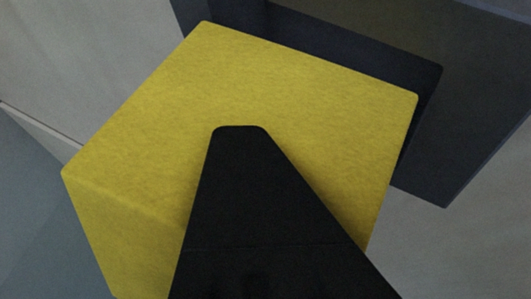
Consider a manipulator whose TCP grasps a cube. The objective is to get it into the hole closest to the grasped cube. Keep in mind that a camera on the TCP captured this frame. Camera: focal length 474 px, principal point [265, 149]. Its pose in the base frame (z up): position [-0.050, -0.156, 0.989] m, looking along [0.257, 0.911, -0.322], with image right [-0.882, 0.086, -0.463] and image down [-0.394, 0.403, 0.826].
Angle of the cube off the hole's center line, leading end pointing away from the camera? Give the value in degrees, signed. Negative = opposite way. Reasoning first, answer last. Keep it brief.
Leading end at [291, 132]
10 mm back along its center line: [279, 155]
If it were straight, that would be at [277, 160]
The difference has a component of 3.5 px closer to the camera
At about 1.08 px/mm, that's 3.5 / 1.08 = 3.2 mm
Its back end leans asin(3.2 / 10) = 19° that way, so its leading end points farther from the camera
So: 19
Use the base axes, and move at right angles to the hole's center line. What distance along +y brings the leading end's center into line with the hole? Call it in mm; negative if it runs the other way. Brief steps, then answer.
Move right ≈ -0.4 mm, along [-0.97, 0.24, 0.00]
Move farther from the camera ≈ -4.6 mm, along [0.24, 0.97, 0.00]
y: -0.4 × 0.24 + -4.6 × 0.97 = -4.6 mm
So: -4.6
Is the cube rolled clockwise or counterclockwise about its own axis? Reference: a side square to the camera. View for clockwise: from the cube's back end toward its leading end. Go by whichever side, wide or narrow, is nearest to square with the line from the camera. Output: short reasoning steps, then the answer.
Across its leading end, its midline runs from [203, 99] to [388, 169]
Square to the camera, that would run from [204, 85] to [380, 181]
So it's rolled about 12° counterclockwise
So: counterclockwise
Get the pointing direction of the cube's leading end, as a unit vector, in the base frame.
[0.08, 0.32, -0.94]
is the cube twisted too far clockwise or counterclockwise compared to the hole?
clockwise
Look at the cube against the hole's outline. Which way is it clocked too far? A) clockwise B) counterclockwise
A
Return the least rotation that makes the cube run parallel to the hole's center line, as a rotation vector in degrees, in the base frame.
[-19, 4, 0]
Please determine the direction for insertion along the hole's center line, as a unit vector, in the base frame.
[0.00, 0.00, -1.00]
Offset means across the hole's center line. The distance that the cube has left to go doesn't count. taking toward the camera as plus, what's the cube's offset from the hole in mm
-4.6 mm
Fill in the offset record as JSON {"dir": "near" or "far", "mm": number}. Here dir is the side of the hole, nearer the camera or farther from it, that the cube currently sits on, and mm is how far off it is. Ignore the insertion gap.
{"dir": "far", "mm": 4.6}
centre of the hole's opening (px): [314, 89]
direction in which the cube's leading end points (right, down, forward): [0.40, -0.68, 0.61]
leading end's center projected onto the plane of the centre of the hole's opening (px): [312, 96]
